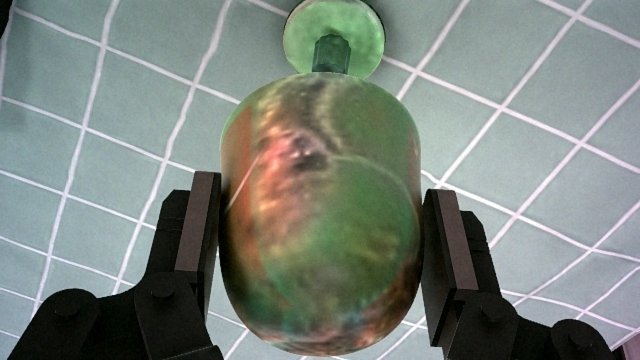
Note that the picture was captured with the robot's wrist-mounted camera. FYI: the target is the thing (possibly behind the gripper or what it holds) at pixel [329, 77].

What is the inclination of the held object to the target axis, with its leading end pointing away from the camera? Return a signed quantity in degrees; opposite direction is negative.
-1
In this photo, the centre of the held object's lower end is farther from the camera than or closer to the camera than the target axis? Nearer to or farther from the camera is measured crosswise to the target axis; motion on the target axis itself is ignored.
closer
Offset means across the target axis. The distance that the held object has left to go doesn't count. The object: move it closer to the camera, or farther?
Farther
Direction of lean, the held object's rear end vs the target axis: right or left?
right
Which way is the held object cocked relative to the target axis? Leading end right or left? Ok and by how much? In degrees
5 degrees left
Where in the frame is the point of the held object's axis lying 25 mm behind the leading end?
(320, 212)
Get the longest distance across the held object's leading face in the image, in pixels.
200
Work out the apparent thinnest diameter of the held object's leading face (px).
152
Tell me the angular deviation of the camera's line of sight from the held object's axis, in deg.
41
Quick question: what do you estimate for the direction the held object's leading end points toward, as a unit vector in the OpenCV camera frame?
[0.00, -0.68, 0.73]
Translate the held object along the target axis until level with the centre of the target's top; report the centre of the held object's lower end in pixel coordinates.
(331, 69)
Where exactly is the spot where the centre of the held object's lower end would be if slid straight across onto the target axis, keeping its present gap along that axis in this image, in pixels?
(317, 161)
